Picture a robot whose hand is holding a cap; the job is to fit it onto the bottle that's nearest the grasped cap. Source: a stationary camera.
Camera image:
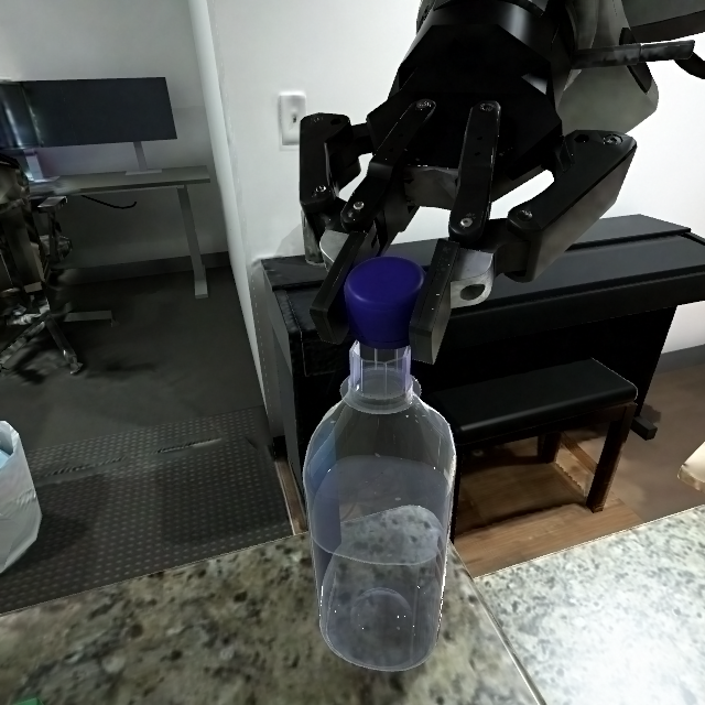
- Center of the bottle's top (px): (380, 348)
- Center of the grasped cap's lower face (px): (388, 321)
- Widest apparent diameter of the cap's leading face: 80 px
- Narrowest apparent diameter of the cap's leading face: 54 px
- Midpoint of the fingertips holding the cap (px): (372, 339)
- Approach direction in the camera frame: [0.03, 0.87, 0.50]
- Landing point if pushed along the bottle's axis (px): (388, 351)
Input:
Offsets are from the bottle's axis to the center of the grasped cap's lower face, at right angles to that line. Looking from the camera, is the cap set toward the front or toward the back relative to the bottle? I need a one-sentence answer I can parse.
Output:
It is set toward the front.
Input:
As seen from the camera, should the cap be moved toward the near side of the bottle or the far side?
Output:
far
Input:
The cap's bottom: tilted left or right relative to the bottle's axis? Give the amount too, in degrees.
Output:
3° right
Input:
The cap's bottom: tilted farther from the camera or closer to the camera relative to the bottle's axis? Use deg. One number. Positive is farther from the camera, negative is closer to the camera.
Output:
+17
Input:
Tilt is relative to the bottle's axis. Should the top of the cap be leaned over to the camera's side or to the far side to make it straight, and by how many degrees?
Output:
To the far side, 17 degrees.
